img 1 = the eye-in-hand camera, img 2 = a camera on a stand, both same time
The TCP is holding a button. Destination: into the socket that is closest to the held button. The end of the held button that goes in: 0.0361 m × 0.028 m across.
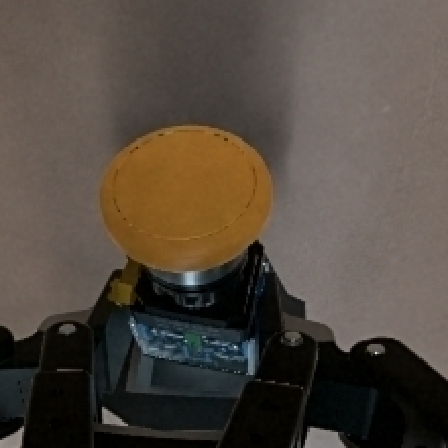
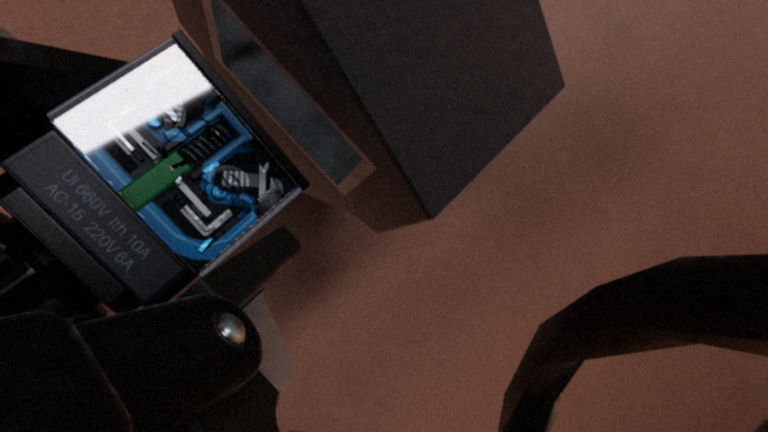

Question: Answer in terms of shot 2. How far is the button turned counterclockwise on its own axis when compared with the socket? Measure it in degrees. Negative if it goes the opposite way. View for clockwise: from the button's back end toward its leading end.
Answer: -9
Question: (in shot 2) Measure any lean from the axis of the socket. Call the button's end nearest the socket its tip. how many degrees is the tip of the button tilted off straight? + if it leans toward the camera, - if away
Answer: -8°
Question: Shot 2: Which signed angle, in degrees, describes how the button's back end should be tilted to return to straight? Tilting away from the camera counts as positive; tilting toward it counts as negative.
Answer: +8°
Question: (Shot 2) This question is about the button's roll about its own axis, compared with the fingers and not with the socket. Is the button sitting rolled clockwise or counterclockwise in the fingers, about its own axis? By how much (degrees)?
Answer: Clockwise, 10°
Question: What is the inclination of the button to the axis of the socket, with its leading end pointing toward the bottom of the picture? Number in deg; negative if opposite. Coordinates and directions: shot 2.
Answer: 2
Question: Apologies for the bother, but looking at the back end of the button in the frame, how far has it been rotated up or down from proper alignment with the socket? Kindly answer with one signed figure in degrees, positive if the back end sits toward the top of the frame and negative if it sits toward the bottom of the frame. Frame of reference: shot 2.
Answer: +2°
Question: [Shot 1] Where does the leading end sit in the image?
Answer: [206, 329]
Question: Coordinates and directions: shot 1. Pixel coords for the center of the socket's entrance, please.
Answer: [200, 348]
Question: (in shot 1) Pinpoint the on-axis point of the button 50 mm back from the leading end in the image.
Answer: [193, 248]
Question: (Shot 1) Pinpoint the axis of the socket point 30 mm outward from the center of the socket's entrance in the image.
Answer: [193, 298]
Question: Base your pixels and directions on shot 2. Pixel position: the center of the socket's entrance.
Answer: [283, 104]
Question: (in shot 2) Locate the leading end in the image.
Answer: [236, 128]
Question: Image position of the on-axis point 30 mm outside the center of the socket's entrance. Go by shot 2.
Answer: [172, 197]
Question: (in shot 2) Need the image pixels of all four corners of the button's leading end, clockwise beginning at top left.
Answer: [180, 28], [311, 184], [277, 199], [172, 80]
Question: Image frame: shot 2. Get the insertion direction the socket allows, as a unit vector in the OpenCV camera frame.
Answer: [0.70, -0.68, 0.24]
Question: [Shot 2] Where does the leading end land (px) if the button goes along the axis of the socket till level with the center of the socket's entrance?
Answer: [274, 96]
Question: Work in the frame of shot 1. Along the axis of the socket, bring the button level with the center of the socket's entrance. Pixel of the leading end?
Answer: [208, 346]
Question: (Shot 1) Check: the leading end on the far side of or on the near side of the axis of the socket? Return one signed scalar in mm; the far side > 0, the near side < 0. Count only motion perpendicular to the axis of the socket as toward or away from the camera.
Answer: 0.6
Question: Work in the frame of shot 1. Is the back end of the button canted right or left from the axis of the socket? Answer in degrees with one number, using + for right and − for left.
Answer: -1
